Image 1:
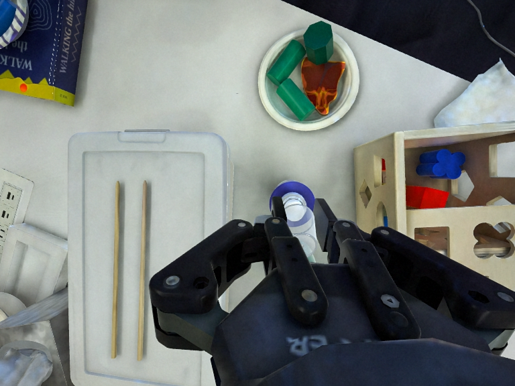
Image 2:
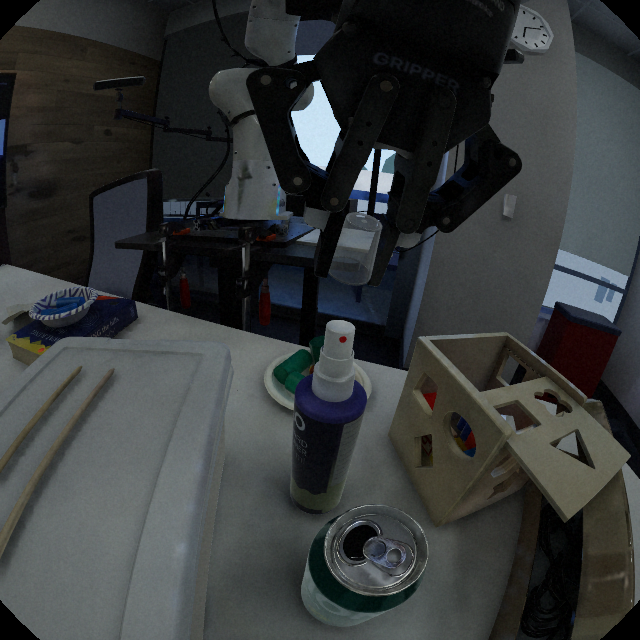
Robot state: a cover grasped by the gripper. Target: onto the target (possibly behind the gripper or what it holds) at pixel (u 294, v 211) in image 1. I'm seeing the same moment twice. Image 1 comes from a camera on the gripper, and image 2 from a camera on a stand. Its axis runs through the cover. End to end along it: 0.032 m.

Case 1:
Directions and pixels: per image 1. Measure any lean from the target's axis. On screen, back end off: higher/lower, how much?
Lower, 20.5°

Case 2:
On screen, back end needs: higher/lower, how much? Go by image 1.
Higher, 20.5°

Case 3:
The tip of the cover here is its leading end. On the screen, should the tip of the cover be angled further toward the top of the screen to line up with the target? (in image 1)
No

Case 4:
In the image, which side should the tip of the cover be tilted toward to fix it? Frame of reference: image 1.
Right
